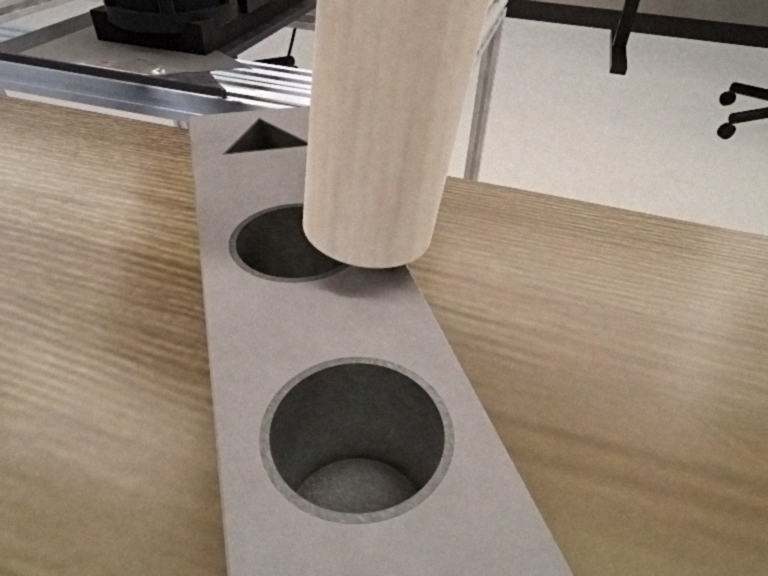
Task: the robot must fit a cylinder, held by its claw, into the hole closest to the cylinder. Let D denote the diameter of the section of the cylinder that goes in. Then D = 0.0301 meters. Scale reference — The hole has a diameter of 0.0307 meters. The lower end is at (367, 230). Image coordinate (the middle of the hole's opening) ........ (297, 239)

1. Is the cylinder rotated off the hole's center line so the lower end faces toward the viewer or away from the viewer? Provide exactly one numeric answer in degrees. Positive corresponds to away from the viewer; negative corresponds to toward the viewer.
-1

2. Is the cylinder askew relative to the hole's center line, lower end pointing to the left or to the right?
left

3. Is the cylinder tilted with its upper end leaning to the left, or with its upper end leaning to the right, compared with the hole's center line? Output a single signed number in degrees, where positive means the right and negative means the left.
6
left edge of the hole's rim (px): (235, 240)
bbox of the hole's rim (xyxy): [235, 206, 357, 278]

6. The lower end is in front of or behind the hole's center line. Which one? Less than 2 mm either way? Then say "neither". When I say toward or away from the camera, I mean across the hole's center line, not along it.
in front

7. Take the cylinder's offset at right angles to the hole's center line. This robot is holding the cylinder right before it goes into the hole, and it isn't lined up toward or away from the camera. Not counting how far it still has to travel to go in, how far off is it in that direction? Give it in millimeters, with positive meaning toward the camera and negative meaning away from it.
+9 mm
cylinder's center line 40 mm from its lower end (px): (393, 52)
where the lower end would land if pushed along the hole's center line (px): (366, 260)
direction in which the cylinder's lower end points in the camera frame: [-0.14, 0.77, 0.63]
